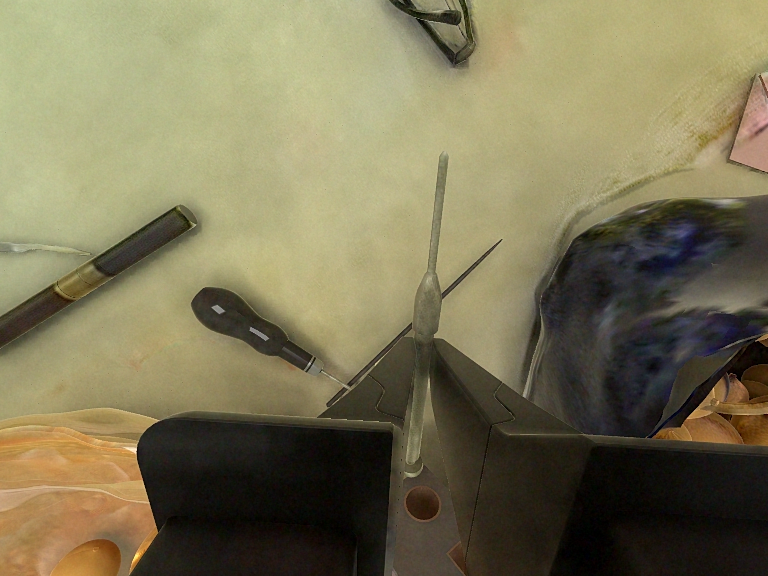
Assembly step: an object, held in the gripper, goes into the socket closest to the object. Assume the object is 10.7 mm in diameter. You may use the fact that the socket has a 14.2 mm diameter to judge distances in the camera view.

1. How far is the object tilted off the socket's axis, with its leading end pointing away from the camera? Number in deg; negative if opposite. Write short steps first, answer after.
Leading end at [409, 467]
50 mm back along its center line: [419, 376]
If it were straight, that would be at [408, 364]
The difference has a component of 10.0 px towards the camera
At about 1.59 px/mm, that's 10.0 / 1.59 = 6.3 mm
Its rear end leans asin(6.3 / 50) = 7° that way, so its leading end points away from the camera
=> 7
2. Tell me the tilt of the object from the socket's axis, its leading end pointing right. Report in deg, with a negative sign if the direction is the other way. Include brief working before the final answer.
Leading end at [409, 467]
50 mm back along its center line: [419, 376]
If it were straight, that would be at [408, 364]
The difference has a component of 11.3 px right
At about 2.79 px/mm, that's 11.3 / 2.79 = 4.1 mm
Its rear end leans asin(4.1 / 50) = 5° that way, so its leading end points left
=> -5
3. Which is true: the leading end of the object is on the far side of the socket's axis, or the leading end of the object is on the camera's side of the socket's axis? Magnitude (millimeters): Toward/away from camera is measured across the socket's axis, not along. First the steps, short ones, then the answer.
Leading end at [409, 467], socket at [422, 502]
Gap along the axis ≈ 17.3 mm
Pushed straight in, it lands at [409, 497]
Its miss has a component of 4.7 px away from the camera
Scale that way ≈ 2.22 px/mm
Offset = 4.7 / 2.22 = 2.1 mm
=> far side, 2.1 mm
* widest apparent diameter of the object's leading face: 25 px
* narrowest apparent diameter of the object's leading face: 22 px
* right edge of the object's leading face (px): [421, 468]
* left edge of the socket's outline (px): [405, 501]
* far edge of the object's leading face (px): [409, 456]
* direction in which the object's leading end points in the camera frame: [-0.03, 0.90, 0.44]
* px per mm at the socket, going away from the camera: 2.3
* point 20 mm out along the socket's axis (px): [422, 467]
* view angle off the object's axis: 34°
